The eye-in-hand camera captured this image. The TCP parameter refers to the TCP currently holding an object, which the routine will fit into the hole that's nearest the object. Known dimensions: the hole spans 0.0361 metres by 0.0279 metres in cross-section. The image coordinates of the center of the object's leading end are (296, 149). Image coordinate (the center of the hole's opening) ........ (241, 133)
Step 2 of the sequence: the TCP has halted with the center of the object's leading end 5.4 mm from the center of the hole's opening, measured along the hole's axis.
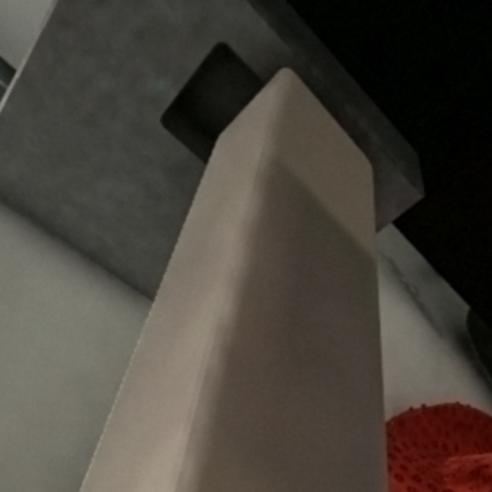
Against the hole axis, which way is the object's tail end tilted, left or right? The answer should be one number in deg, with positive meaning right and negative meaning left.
-1

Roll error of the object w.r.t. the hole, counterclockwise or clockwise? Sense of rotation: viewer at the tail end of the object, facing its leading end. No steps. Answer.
Clockwise

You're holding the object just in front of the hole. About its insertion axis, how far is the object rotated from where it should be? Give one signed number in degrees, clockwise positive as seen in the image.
+2°

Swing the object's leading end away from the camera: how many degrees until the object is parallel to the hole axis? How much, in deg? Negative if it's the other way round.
-1

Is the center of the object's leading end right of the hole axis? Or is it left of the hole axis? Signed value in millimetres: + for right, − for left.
15.3
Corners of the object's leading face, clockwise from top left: (288, 62), (372, 162), (303, 220), (219, 137)
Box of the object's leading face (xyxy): [219, 62, 372, 220]
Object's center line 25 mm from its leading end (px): (288, 195)
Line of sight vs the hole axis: 25°
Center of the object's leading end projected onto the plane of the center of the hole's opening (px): (298, 140)
